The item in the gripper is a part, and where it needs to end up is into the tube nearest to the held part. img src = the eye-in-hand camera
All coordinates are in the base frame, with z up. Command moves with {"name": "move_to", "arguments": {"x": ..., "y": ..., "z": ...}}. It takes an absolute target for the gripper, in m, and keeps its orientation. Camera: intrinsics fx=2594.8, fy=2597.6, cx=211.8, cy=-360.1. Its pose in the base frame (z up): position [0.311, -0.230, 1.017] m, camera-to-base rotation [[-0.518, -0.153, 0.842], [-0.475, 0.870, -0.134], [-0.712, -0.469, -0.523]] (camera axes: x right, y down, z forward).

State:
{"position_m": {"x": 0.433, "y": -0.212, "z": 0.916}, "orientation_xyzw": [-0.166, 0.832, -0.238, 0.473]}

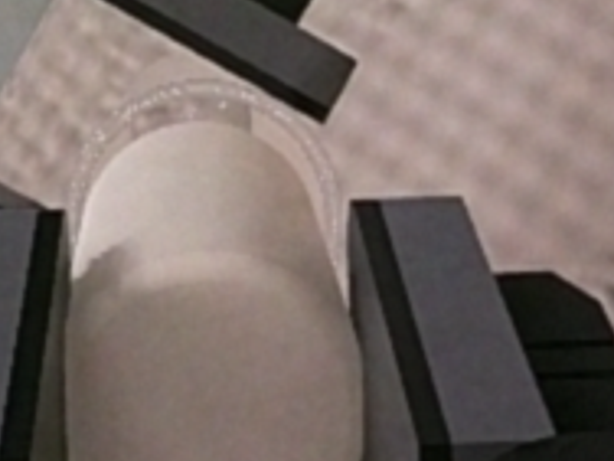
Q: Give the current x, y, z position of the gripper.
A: {"x": 0.433, "y": -0.212, "z": 0.916}
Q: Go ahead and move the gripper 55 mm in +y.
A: {"name": "move_to", "arguments": {"x": 0.433, "y": -0.157, "z": 0.916}}
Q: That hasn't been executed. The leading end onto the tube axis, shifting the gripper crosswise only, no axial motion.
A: {"name": "move_to", "arguments": {"x": 0.433, "y": -0.212, "z": 0.916}}
